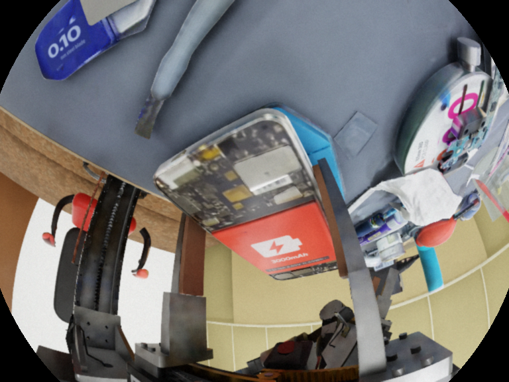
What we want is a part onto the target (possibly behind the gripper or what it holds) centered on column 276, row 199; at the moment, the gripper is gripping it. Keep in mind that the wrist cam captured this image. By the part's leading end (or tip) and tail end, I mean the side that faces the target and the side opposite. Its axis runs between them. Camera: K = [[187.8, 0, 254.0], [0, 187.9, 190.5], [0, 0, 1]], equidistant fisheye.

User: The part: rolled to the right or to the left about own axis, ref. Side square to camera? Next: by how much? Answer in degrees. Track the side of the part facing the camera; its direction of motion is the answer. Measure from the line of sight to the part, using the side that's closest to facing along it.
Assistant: 23 degrees left
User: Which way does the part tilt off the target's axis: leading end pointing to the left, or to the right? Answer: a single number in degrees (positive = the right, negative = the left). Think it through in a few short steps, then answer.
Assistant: Leading end at (279, 229)
10 mm back along its center line: (280, 243)
If it were straight, that would be at (281, 244)
The difference has a component of 1.3 px to the left
At about 1.6 px/mm, that's 1.3 / 1.6 = 0.8 mm
Its tail end leans asin(0.8 / 10) = 5° that way, so its leading end points to the right
So: 5
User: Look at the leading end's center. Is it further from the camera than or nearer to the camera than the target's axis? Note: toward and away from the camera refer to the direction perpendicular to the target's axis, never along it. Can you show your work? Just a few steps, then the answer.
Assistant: Leading end at (279, 229), target at (276, 199)
Gap along the axis ≈ 20.2 mm
Pushed straight on, it lands at (276, 203)
Its miss has a component of 3.3 px further from the camera
Scale that way ≈ 0.74 px/mm
Offset = 3.3 / 0.74 = 4.5 mm
So: further
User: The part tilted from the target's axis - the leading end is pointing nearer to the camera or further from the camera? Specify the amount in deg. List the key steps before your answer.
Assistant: If it were straight, the part would be seen about 68° from end-on
It's seen about 57° from end-on
Its tail end leans 68 - 57 = 11° nearer to the camera, so its leading end points further from the camera
So: 11 degrees further
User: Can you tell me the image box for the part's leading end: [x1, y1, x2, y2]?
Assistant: [153, 93, 348, 274]
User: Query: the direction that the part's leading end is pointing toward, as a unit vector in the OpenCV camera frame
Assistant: [0.06, -0.71, 0.71]
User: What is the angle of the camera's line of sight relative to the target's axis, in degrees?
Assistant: 59
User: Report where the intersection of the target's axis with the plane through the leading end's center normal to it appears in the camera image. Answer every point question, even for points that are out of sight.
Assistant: (280, 227)
